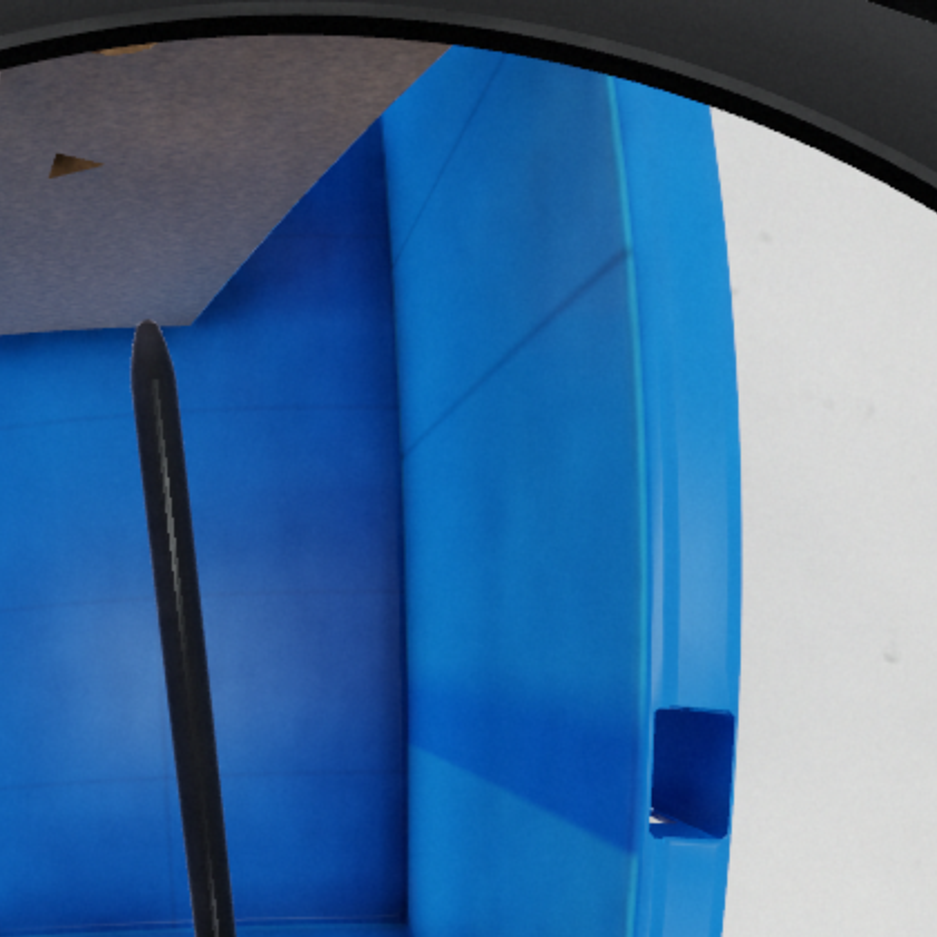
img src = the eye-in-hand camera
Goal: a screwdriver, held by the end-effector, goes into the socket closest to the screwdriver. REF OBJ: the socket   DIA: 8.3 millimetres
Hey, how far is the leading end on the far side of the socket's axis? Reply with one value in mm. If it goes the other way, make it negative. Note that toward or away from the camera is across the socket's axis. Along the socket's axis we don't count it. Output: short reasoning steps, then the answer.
Leading end at (146, 321), socket at (119, 33)
Gap along the axis ≈ 29.5 mm
Pushed straight in, it lands at (123, 66)
Its miss has a component of 32.8 px away from the camera
Scale that way ≈ 5.03 px/mm
Offset = 32.8 / 5.03 = 6.5 mm
Final answer: 6.5

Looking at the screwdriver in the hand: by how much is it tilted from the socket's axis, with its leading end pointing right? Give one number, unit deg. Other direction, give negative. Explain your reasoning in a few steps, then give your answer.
Leading end at (146, 321)
50 mm back along its center line: (204, 832)
If it were straight, that would be at (194, 838)
The difference has a component of 10.9 px right
At about 10.54 px/mm, that's 10.9 / 10.54 = 1.0 mm
Its back end leans asin(1.0 / 50) = 1° that way, so its leading end points left
Final answer: -1

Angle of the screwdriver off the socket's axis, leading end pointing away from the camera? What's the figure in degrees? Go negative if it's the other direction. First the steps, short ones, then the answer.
If it were straight, the screwdriver would be seen about 72° from end-on
It's seen about 75° from end-on
Its back end leans 75 - 72 = 3° away from the camera, so its leading end points toward the camera
Final answer: -3

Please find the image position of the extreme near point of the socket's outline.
(117, 10)
